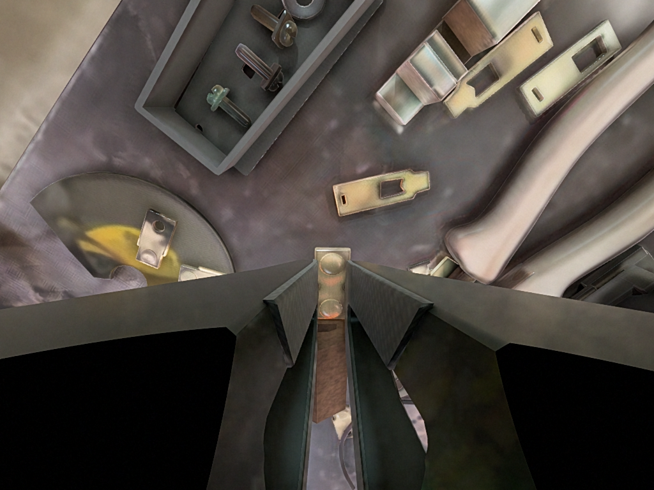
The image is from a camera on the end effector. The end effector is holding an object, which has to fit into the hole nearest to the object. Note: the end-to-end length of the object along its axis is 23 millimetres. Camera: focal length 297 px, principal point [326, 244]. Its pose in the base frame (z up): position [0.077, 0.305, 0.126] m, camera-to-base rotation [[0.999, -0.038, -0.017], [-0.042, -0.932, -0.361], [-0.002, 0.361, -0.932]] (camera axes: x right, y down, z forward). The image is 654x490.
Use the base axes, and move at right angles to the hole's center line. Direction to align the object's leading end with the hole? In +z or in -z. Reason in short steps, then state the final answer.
Move right ≈ -3.8 mm, along [1.00, -0.05, 0.00]
Move away from the camera ≈ -3.4 mm, along [0.00, 0.00, -1.00]
z: -3.8 × 0.0 + -3.4 × -1.0 = 3.4 mm
Answer: +z

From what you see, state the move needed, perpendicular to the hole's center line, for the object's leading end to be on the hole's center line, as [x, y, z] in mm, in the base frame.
[-3.7, 0.2, 3.4]

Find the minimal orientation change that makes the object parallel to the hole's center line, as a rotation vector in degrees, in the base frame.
[-4, 0, 1]

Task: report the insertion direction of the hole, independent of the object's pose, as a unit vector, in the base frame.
[-0.05, -1.00, 0.00]

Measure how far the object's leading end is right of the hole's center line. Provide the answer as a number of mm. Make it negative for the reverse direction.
3.8

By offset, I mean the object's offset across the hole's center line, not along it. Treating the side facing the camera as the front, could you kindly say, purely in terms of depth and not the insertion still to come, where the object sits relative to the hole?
Behind it

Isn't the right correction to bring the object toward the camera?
Yes

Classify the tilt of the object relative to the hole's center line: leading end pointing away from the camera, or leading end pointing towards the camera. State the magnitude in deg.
5° away

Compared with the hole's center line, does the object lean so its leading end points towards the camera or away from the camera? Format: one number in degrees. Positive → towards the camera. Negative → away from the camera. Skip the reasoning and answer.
-5
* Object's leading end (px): [330, 318]
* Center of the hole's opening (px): [317, 327]
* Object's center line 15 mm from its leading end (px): [332, 276]
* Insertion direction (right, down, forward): [-0.01, 0.93, 0.36]
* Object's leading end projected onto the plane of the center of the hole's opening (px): [330, 321]
